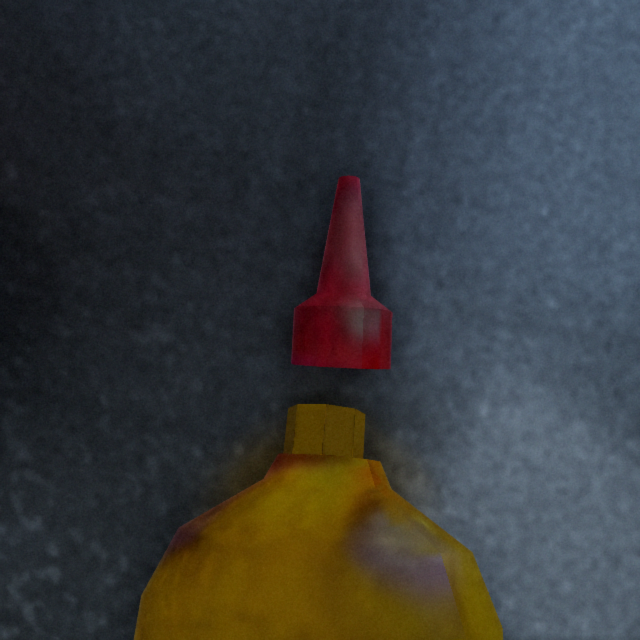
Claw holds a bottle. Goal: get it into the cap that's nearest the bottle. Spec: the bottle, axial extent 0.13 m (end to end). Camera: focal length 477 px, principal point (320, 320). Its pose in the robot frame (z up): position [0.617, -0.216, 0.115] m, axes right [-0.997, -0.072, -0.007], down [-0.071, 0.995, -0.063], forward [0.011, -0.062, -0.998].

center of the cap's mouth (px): (340, 365)
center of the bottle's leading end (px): (326, 411)
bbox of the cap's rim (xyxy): [298, 362, 382, 368]
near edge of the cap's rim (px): (341, 367)
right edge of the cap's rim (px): (383, 368)
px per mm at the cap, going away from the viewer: 0.2
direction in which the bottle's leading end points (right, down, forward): [0.08, -0.93, 0.35]
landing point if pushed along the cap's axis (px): (329, 364)

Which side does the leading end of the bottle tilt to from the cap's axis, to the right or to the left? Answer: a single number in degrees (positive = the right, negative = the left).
+0.4

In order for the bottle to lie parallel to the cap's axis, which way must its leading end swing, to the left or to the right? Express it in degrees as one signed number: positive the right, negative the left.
-0.4

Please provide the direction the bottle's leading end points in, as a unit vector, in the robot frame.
[-0.01, -0.96, -0.29]

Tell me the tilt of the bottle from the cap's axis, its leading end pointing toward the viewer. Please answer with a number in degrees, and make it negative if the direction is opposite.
-17.6

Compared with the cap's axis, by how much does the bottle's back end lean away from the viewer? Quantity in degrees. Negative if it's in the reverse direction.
-17.6

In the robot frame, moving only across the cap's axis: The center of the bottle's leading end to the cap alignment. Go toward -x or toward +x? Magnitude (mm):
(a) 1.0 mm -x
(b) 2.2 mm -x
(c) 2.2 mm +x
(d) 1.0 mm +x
b

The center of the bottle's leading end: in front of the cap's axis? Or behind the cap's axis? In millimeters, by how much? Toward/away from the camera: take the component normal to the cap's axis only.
Can't tell exactly from this view: somewhere between 8.0 mm in front and 13.0 mm behind. A closer look or another angle would help.

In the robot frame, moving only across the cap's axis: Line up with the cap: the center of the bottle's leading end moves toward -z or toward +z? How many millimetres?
Can't tell exactly from this view: probably between 10.0 mm -z and 6.0 mm +z. I'd look again from closer, or from another side.

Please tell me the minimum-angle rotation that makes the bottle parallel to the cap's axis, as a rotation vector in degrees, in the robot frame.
[-18, 0, 1]
